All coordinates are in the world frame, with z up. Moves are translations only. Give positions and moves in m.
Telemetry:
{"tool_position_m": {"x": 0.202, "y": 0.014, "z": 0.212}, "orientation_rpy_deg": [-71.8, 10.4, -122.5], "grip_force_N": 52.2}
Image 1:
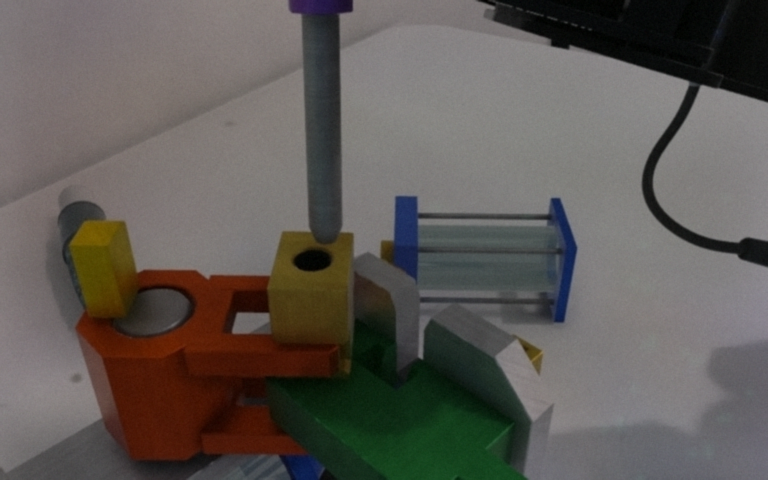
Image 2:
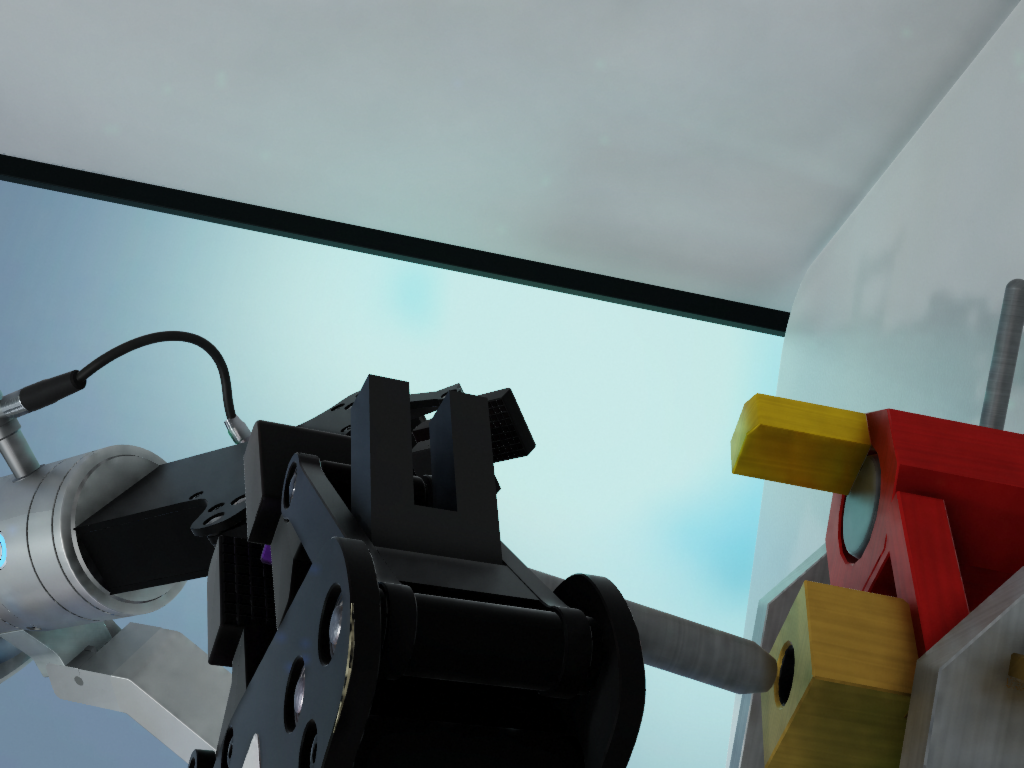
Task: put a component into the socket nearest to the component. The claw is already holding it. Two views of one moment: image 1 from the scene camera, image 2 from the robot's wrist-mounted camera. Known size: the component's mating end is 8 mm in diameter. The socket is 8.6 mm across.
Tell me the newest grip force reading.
52.2 N

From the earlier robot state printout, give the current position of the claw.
{"x": 0.202, "y": 0.014, "z": 0.212}

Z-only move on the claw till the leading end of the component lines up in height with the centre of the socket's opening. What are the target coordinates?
{"x": 0.202, "y": 0.014, "z": 0.209}

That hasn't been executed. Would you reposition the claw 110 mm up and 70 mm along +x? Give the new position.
{"x": 0.272, "y": 0.014, "z": 0.322}
